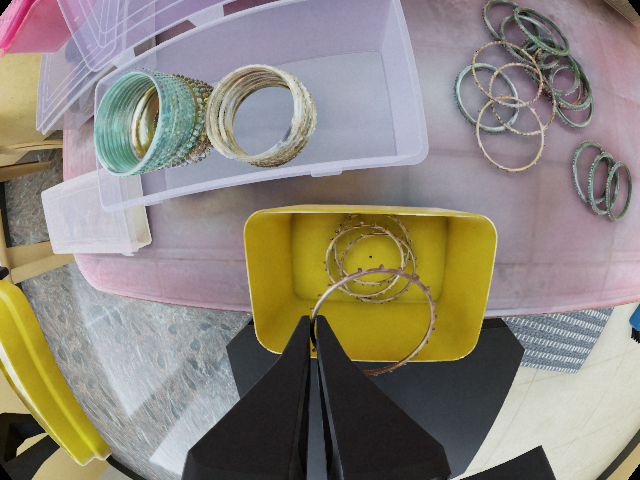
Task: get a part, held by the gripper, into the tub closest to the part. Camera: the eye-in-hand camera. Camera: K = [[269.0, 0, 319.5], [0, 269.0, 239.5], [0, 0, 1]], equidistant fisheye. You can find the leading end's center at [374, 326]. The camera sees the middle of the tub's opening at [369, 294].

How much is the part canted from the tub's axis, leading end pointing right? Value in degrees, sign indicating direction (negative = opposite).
-10

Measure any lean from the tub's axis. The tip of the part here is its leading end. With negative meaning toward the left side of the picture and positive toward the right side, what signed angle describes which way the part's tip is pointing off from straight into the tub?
-10°

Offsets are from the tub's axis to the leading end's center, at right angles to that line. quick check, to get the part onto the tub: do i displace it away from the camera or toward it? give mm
toward the camera, 6 mm

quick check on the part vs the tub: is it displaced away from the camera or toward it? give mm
away from the camera, 6 mm

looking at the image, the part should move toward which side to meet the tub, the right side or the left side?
the left side

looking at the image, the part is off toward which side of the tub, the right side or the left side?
the right side

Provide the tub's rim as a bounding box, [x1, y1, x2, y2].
[244, 212, 497, 357]

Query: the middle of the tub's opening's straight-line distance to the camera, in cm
13.4 cm

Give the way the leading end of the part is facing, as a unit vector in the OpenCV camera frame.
[-0.01, -0.27, 0.96]

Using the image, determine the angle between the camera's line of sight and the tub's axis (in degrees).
25

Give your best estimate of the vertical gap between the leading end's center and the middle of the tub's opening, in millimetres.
21

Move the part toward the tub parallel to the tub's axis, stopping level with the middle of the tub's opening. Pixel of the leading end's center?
[373, 304]
